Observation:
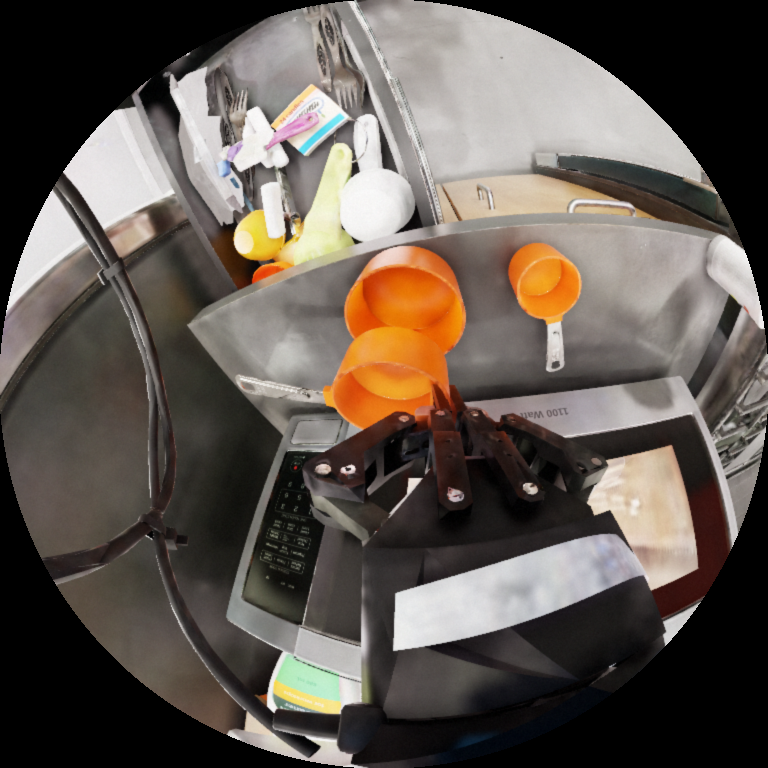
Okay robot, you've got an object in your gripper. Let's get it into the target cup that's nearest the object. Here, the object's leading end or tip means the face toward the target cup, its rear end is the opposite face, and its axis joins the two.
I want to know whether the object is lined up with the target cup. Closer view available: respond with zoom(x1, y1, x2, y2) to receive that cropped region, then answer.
zoom(350, 220, 560, 430)
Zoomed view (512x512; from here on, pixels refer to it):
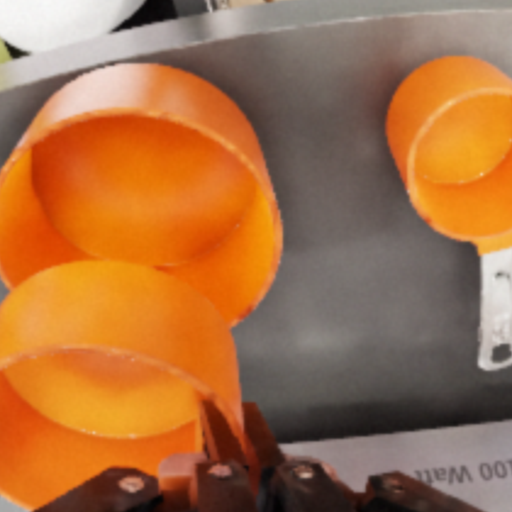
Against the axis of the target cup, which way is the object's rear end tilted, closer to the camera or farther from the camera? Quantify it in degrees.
0°
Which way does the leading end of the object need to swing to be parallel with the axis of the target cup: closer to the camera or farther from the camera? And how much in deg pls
0°
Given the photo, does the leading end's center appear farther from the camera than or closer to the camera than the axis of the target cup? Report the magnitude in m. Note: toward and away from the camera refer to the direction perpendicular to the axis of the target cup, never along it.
farther, 0.0192 m
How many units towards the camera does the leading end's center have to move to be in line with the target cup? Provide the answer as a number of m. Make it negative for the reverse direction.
0.0192
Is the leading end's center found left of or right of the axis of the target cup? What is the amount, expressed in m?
left, 0.0008 m
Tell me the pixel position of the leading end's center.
(111, 358)
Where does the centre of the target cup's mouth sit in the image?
(131, 246)
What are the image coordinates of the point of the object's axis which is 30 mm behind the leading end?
(98, 441)
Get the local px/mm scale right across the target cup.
3.4
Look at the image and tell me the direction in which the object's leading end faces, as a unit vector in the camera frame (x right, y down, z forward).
[0.14, -0.74, 0.66]
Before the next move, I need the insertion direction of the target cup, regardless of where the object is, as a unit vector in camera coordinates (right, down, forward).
[0.14, -0.74, 0.65]
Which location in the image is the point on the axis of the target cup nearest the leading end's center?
(122, 307)
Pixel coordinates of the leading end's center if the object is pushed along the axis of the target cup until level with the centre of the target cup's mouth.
(121, 295)
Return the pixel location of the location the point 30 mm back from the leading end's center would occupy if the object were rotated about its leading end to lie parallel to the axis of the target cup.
(98, 441)
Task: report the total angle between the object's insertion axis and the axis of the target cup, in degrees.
0°
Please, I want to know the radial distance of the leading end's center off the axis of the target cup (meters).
0.0192 m
